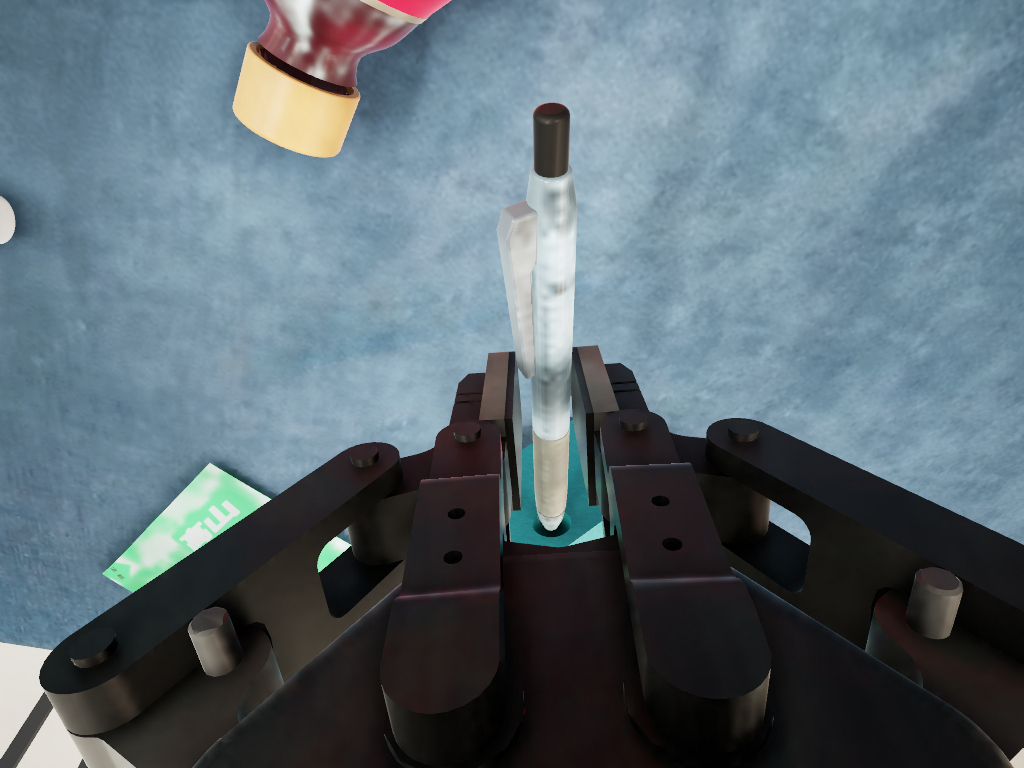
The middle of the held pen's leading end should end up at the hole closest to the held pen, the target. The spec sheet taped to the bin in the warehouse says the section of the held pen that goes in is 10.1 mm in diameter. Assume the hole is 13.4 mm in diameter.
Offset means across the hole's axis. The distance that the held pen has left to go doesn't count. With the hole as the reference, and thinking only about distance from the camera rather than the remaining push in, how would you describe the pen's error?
Closer to the camera than the target
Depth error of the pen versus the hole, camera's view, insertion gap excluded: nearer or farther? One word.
nearer
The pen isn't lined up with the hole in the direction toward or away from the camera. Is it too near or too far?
Too near
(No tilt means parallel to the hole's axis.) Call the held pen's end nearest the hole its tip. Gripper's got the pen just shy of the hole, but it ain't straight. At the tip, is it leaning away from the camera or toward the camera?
Away
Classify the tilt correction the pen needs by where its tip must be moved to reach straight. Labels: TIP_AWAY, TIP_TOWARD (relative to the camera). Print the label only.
TIP_TOWARD
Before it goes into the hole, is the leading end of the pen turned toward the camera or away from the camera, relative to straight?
away
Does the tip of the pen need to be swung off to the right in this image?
Yes.
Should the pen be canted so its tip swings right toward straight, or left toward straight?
Right
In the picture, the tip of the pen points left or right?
left
